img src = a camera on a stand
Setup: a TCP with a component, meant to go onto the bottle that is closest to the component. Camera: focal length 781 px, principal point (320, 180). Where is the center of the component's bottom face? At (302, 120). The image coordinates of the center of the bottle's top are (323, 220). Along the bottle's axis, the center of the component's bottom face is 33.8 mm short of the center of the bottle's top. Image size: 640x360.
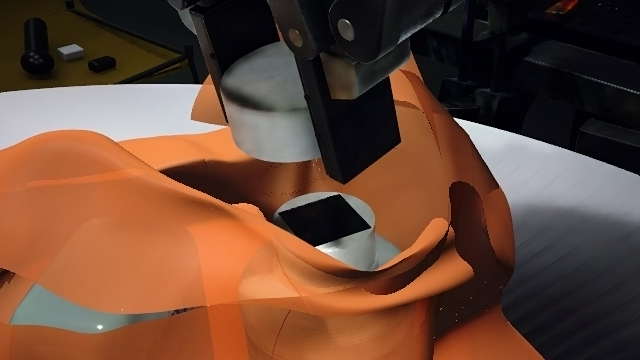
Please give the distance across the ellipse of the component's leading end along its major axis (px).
143 px
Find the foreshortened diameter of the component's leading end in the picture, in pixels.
75 px
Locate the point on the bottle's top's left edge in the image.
(270, 223)
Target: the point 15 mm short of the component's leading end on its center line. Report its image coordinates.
(292, 72)
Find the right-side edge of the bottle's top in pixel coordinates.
(375, 217)
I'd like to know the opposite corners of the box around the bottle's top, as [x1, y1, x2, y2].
[271, 192, 374, 252]
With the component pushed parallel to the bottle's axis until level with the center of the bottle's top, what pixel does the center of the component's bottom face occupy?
(309, 220)
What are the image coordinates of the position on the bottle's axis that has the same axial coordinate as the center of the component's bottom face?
(317, 119)
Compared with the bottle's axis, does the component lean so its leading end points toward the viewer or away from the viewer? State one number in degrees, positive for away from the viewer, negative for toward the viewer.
4
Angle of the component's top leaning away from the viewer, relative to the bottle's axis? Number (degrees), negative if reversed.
-4
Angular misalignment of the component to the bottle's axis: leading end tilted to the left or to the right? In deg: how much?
right, 6°
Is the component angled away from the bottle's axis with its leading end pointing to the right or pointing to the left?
right
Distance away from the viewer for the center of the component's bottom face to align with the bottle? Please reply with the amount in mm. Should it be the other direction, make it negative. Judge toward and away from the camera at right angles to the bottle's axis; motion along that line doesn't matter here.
0
